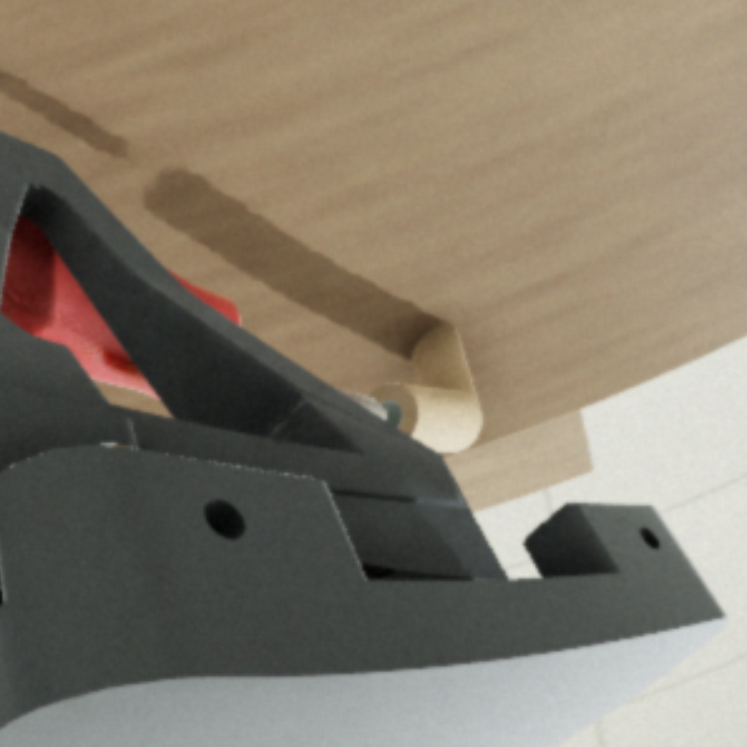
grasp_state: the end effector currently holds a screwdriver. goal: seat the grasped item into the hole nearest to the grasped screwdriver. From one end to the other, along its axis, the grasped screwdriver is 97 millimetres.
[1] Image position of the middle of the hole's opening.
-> [388, 416]

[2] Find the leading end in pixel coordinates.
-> [384, 417]

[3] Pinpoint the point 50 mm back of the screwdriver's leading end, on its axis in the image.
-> [131, 316]

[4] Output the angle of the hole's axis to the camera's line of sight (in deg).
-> 33°

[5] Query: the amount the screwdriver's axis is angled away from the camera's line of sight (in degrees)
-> 54°

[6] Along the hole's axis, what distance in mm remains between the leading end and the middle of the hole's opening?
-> 5.6 mm

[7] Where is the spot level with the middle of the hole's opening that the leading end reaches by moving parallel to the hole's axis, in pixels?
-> [401, 418]

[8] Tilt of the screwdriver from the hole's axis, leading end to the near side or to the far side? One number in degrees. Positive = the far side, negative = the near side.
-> -20

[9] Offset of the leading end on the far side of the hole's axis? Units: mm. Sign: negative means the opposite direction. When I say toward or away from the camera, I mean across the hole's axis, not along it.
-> -2.8

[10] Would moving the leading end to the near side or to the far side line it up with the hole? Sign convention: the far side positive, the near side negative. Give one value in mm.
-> +2.8

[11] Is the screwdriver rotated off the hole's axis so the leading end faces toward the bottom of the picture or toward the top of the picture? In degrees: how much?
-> Down, 12°

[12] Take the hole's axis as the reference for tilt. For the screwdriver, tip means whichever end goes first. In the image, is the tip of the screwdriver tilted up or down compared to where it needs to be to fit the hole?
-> down
